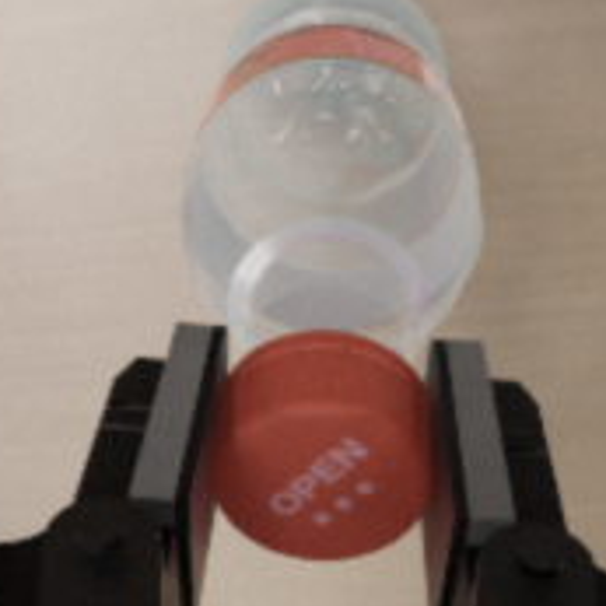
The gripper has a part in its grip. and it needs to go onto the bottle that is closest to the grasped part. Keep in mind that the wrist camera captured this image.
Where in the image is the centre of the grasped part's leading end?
[324, 415]

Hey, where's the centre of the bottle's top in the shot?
[328, 313]

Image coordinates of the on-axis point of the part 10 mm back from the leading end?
[322, 465]

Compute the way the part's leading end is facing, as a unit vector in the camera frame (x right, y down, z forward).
[0.02, -0.53, 0.85]

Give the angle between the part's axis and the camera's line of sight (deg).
40.2°

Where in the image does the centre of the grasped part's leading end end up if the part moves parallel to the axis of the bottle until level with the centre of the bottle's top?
[327, 324]

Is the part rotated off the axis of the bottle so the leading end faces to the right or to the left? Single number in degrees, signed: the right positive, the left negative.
0.9

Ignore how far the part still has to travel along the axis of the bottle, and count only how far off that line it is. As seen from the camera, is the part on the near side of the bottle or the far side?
far

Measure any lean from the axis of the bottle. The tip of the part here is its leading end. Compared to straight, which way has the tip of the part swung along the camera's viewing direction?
Toward the camera
